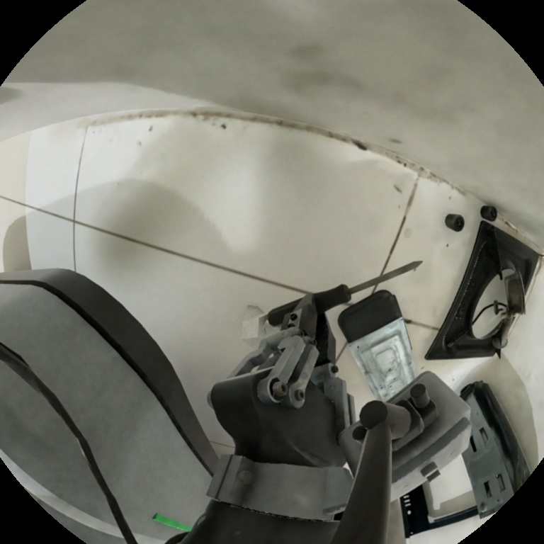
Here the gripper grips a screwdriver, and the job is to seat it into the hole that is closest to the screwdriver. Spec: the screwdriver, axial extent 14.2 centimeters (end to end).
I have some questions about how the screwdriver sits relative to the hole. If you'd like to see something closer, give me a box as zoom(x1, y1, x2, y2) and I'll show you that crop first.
zoom(240, 270, 340, 370)
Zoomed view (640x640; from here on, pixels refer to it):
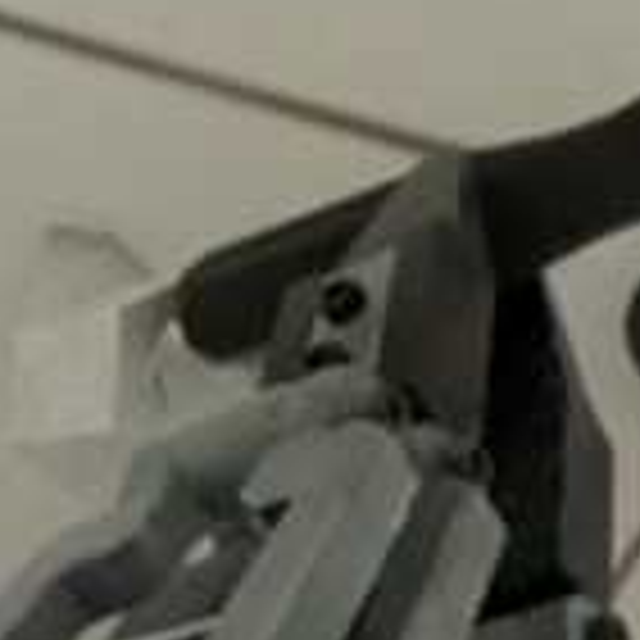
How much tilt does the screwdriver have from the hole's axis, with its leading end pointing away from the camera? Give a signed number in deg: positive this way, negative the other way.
-9
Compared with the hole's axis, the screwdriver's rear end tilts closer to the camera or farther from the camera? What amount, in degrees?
Farther, 9°
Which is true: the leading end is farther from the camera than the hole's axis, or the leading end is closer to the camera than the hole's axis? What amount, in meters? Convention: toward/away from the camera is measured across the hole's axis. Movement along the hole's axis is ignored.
Farther, 0.0016 m
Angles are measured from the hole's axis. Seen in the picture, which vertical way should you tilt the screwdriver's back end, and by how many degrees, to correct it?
Down, 4°
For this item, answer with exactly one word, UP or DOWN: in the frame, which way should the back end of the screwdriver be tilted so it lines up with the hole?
DOWN
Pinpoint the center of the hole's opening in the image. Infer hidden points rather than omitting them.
(200, 383)
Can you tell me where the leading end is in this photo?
(205, 317)
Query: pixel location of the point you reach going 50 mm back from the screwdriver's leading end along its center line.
(485, 220)
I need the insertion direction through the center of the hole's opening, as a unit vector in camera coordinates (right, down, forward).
[-0.63, 0.30, 0.71]
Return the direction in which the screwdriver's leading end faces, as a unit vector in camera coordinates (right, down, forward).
[-0.73, 0.37, 0.58]
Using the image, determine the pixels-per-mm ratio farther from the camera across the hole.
5.1
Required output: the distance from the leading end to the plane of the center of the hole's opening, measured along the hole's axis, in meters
0.0024 m
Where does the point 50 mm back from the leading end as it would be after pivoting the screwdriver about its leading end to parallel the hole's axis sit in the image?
(458, 255)
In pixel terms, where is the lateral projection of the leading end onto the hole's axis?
(210, 381)
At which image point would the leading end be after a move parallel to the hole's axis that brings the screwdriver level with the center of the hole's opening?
(195, 319)
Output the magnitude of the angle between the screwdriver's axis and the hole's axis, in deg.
10°
